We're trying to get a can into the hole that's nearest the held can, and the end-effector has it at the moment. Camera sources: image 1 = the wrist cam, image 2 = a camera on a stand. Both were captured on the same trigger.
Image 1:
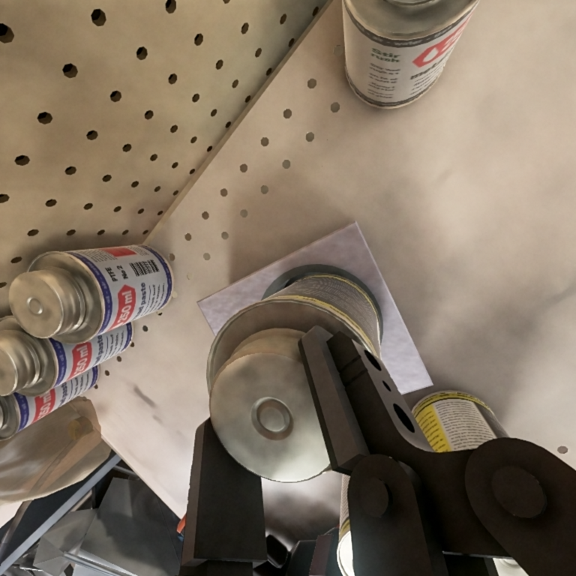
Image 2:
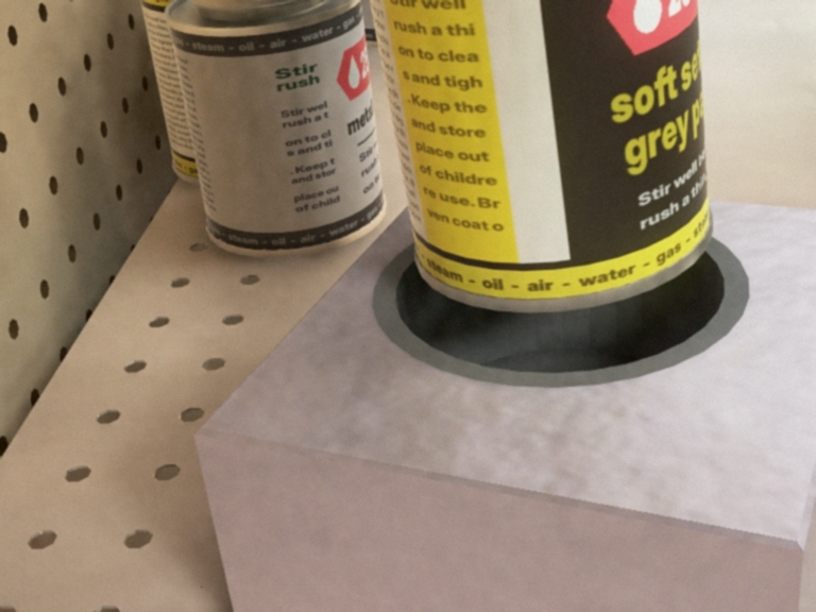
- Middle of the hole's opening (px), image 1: [317, 326]
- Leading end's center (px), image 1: [324, 326]
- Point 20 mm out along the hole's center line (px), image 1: [312, 338]
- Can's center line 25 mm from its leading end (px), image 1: [316, 339]
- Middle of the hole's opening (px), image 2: [556, 283]
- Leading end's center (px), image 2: [561, 237]
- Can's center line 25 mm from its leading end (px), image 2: [548, 132]
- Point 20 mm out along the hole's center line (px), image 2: [553, 201]
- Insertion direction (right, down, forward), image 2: [0.10, 0.86, 0.49]
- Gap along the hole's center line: 8.3 mm
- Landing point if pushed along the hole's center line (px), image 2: [562, 269]
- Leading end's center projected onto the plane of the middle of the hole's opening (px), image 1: [325, 322]
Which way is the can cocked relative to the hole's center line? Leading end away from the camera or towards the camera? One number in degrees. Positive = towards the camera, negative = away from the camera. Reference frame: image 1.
-2
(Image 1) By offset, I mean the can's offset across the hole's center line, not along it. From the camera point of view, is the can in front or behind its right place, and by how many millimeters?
In front, 5.0 mm
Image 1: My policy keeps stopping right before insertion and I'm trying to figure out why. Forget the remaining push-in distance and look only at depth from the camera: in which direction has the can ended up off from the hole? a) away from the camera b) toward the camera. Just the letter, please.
b
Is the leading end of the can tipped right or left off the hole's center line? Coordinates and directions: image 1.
Right
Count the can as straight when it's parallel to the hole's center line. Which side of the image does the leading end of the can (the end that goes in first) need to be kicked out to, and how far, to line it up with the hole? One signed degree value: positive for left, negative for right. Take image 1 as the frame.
4°
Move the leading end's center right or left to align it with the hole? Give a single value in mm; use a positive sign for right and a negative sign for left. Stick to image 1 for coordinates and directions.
-4.1
